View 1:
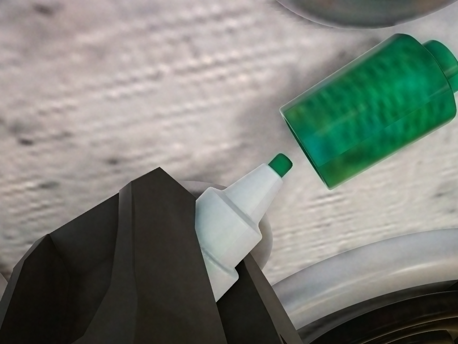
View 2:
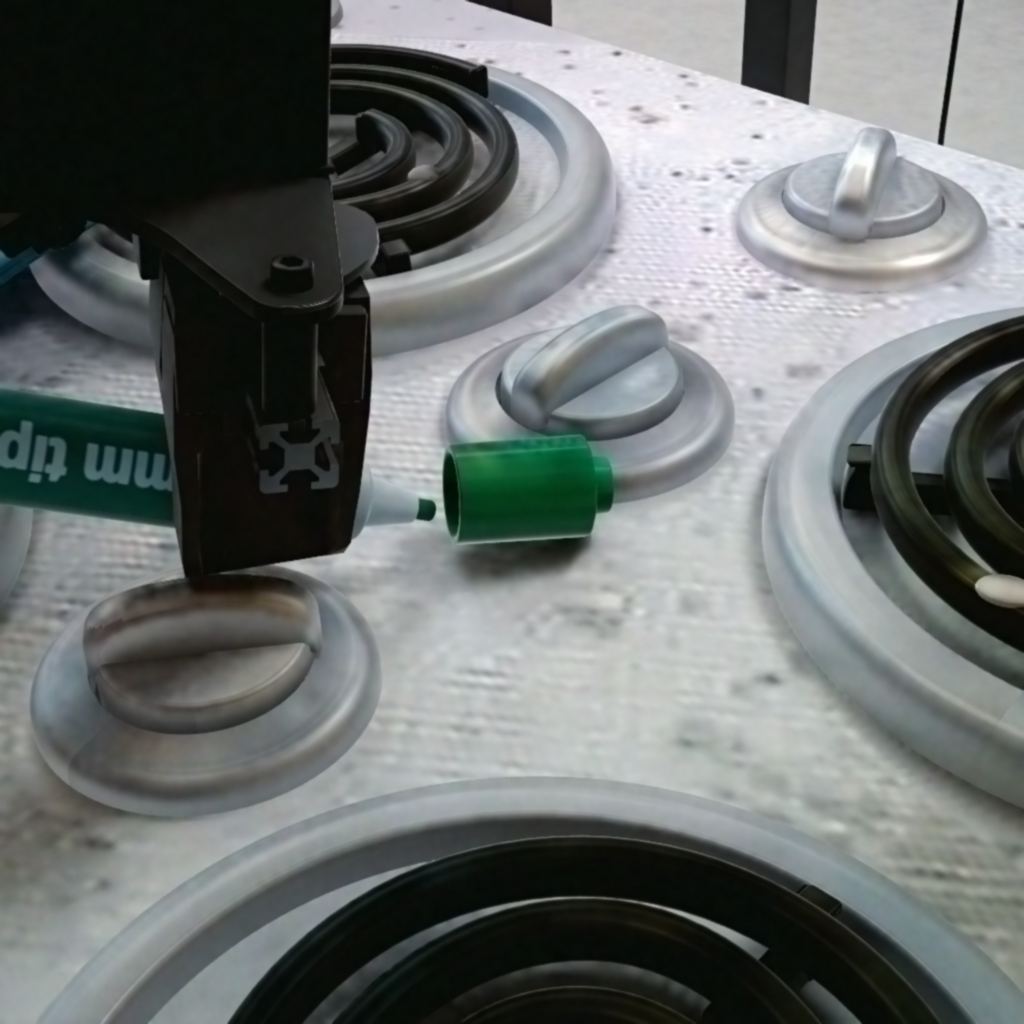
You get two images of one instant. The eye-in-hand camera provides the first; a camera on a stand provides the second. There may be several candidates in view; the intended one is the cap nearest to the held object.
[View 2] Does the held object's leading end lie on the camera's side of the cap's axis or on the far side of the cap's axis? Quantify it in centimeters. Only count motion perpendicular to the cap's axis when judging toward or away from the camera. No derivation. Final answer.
camera's side, 0.02 cm

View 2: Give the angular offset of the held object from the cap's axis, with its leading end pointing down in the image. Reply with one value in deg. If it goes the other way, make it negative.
12

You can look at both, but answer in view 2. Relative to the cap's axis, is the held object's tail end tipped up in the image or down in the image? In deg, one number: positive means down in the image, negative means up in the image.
-12

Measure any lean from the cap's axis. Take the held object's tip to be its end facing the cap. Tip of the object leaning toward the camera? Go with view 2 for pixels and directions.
No

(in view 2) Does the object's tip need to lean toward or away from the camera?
It needs to lean toward the camera.

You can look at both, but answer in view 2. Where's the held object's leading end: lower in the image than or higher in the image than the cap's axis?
lower

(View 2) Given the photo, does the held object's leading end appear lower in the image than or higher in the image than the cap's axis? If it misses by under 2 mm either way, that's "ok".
lower
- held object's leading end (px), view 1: (287, 158)
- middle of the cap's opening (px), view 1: (303, 150)
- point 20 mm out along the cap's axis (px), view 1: (210, 207)
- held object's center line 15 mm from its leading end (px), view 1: (231, 216)
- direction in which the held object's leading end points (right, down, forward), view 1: [0.69, -0.72, 0.02]
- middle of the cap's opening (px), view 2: (451, 494)
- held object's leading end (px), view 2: (433, 511)
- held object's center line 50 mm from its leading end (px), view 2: (139, 466)
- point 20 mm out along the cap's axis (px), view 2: (332, 502)
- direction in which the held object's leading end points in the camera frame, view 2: [0.90, 0.14, 0.42]
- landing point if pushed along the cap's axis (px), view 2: (452, 509)
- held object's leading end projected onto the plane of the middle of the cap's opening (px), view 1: (302, 148)

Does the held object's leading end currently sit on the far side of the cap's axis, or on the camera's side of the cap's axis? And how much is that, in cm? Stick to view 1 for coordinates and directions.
far side, 0.25 cm

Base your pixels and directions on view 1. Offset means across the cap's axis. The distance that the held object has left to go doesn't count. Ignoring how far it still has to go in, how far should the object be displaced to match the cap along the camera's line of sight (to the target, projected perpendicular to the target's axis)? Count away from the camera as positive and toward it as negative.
-2.5 mm
